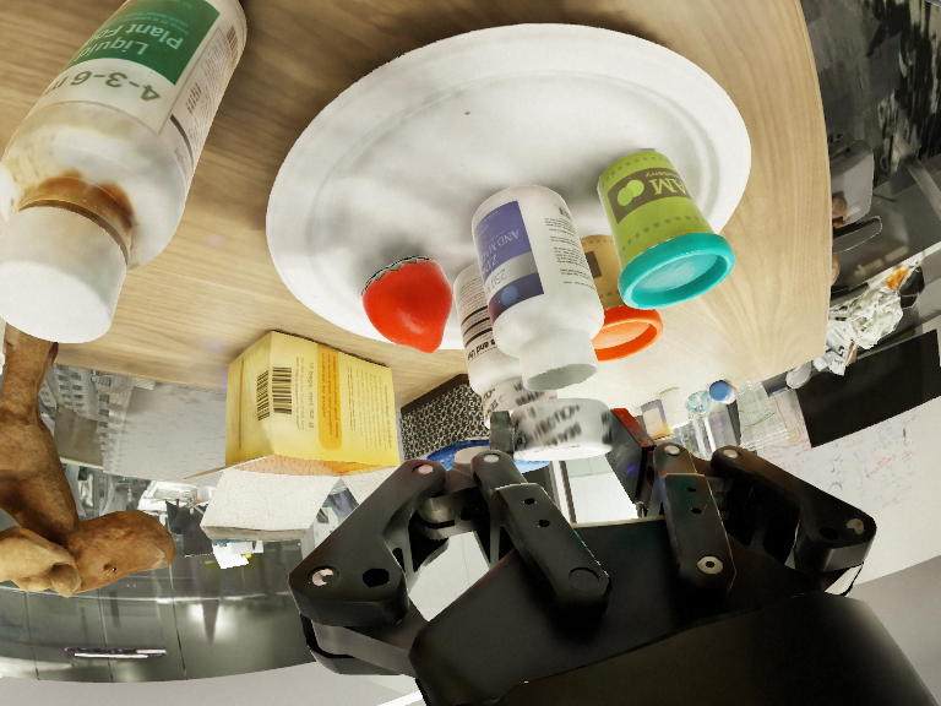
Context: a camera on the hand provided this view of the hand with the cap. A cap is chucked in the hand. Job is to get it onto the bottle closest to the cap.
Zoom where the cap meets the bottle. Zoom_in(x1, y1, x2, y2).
zoom_in(500, 310, 660, 470)
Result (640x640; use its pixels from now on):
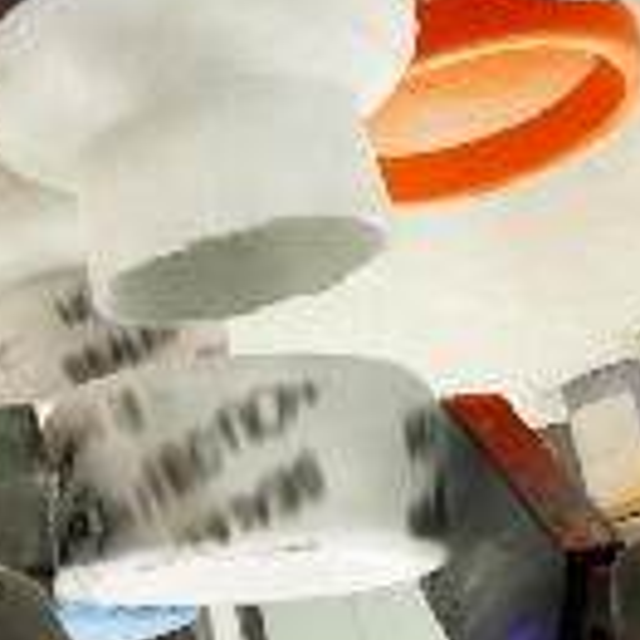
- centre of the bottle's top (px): [247, 274]
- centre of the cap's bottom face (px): [238, 399]
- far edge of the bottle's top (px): [255, 315]
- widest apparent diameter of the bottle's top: 313 px
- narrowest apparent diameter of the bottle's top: 89 px
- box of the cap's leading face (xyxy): [44, 347, 431, 440]
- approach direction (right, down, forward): [-0.15, -0.91, 0.37]
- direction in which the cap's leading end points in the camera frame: [-0.01, -0.93, 0.35]
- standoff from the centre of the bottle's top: 11.5 mm
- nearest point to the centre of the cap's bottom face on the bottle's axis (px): [273, 387]
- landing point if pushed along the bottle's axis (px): [213, 287]

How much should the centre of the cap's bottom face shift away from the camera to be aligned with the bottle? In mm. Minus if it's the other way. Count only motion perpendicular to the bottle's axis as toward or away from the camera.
-1.6

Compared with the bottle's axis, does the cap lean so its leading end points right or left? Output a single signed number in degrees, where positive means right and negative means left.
8

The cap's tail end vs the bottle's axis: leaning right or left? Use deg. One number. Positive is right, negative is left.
-8
